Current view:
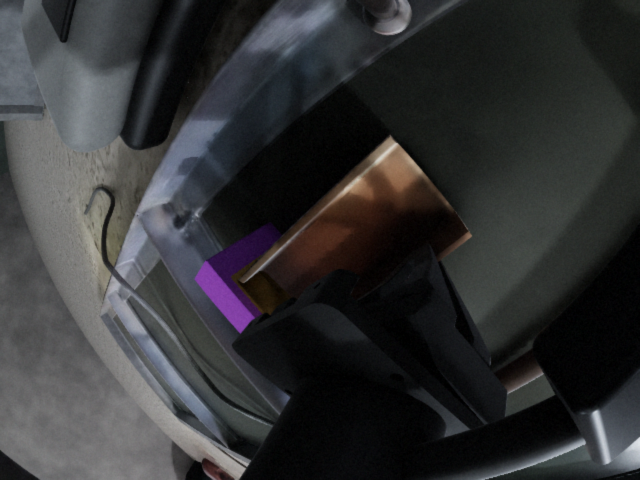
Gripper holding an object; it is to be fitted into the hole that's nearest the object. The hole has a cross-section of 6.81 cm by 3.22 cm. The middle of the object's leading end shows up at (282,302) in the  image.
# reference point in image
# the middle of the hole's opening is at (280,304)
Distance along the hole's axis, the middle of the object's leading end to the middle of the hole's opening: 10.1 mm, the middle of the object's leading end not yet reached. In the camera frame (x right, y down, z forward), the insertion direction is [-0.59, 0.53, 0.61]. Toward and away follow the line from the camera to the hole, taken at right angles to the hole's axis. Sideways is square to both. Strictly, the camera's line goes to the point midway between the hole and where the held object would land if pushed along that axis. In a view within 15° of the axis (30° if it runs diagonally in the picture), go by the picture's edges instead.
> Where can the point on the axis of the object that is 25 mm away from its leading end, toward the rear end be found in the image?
(306,283)
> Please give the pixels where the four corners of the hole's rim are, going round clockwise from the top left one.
(236,280), (263,260), (321,324), (300,350)
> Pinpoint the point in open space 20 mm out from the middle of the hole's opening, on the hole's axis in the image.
(294,293)
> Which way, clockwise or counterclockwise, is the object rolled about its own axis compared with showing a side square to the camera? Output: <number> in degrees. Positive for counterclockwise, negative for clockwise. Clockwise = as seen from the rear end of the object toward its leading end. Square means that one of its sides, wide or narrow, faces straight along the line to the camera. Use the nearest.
13
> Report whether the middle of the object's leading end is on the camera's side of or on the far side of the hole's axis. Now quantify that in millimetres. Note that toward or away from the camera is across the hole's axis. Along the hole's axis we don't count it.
5.2 mm to the camera's side
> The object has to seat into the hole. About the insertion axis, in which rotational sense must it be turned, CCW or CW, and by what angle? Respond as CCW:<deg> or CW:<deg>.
CW:8
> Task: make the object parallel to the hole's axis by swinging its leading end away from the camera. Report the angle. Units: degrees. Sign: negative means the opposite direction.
12
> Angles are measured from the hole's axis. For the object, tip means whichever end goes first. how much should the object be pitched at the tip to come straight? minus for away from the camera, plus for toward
-12°
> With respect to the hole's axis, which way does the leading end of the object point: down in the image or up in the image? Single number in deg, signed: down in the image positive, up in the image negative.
0
